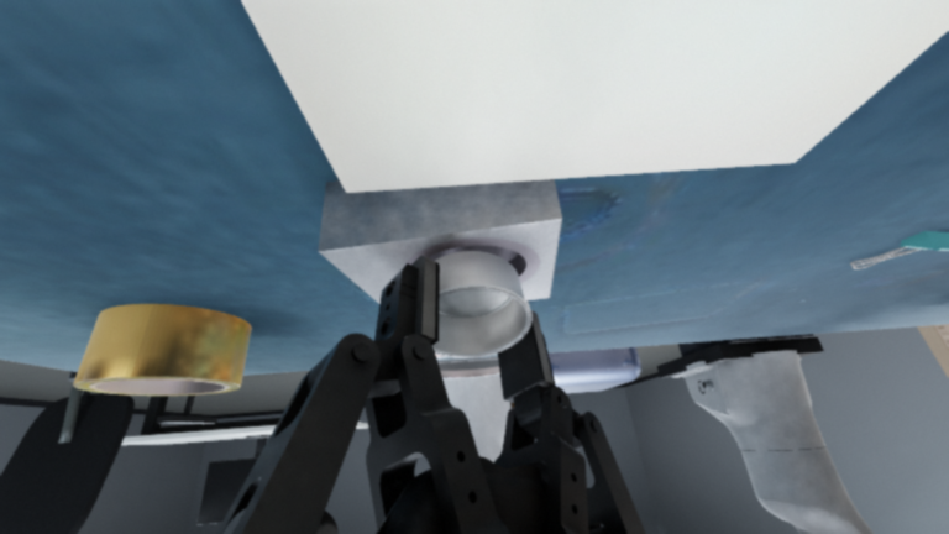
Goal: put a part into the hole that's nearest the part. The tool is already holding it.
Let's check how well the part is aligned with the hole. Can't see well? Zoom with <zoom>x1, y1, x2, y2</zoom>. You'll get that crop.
<zoom>370, 190, 580, 400</zoom>
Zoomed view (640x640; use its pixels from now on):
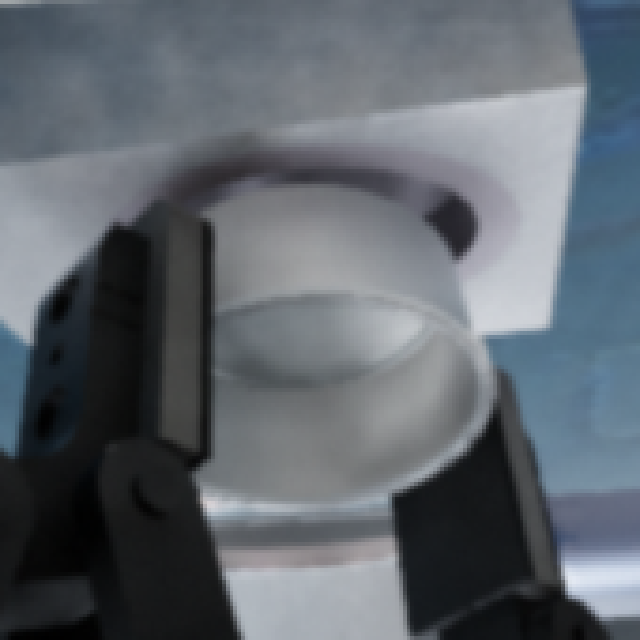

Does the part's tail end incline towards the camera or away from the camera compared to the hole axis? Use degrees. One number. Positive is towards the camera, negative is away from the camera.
19

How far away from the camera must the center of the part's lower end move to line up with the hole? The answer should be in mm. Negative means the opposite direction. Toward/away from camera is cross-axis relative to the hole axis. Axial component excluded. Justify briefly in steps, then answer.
Leading end at (299, 294), hole at (312, 246)
Gap along the axis ≈ 7.2 mm
Pushed straight in, it lands at (296, 250)
Its miss has a component of 2.2 px away from the camera
Scale that way ≈ 2.7 px/mm
Offset = 2.2 / 2.7 = 0.8 mm
Answer: -0.8

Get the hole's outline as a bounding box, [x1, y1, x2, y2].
[145, 167, 478, 307]

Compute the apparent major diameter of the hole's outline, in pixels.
334 px

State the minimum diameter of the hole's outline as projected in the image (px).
136 px

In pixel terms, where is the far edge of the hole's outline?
(316, 306)

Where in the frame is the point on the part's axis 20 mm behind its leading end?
(309, 406)

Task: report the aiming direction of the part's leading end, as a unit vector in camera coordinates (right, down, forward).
[-0.08, -0.72, 0.69]
